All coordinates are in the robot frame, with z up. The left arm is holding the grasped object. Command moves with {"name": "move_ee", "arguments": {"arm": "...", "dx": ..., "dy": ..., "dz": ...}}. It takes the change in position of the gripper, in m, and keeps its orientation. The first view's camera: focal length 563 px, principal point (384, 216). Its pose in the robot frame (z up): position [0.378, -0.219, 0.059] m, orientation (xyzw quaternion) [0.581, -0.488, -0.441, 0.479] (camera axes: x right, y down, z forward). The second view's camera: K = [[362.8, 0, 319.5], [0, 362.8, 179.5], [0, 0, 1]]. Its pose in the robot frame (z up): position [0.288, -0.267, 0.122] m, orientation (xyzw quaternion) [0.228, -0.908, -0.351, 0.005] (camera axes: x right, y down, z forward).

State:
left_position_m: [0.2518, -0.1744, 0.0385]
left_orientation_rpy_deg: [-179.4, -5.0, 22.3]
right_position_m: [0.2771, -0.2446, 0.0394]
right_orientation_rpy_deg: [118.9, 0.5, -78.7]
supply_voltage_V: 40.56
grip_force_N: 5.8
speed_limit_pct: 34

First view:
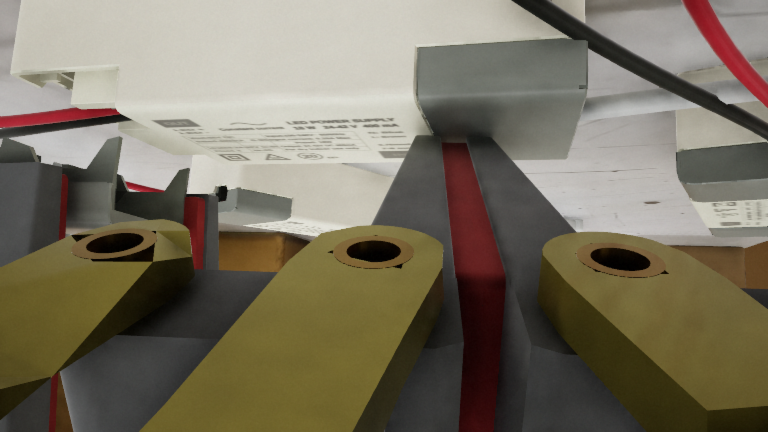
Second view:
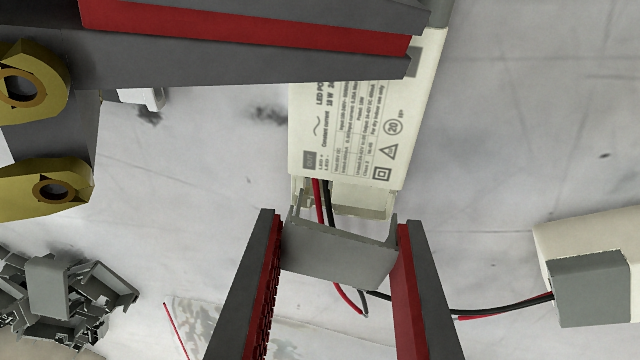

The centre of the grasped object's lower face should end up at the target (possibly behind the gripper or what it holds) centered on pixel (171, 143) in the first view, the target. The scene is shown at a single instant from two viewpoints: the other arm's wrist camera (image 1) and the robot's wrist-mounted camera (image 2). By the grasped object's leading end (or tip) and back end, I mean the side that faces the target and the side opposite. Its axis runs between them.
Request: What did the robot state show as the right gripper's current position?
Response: [0.2771, -0.2446, 0.0394]
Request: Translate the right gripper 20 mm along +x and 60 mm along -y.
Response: {"name": "move_ee", "arguments": {"arm": "right", "dx": 0.0200, "dy": -0.0600, "dz": 0.0000}}
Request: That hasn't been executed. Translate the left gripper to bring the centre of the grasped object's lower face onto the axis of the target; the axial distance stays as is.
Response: {"name": "move_ee", "arguments": {"arm": "left", "dx": -0.0014, "dy": -0.0121, "dz": 0.0000}}
